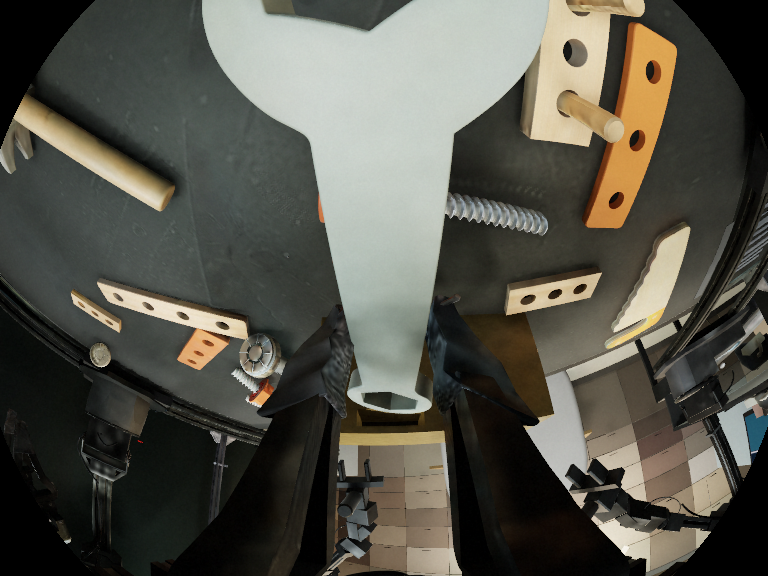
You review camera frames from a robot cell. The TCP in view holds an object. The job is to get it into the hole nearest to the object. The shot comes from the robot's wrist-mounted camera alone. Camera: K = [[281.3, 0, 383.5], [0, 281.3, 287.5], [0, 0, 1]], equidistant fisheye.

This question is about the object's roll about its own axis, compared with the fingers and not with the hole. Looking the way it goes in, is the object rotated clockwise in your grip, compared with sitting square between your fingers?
Yes

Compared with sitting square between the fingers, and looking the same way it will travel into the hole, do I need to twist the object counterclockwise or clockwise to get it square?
counterclockwise

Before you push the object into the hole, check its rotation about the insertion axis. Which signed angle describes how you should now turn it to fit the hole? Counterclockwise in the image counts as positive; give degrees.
+10°

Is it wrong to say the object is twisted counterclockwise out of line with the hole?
Yes

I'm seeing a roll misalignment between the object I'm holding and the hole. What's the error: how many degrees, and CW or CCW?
10° CW

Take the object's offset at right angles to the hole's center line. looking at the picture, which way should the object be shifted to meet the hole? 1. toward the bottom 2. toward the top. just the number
1

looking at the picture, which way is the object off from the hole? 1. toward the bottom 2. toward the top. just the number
2
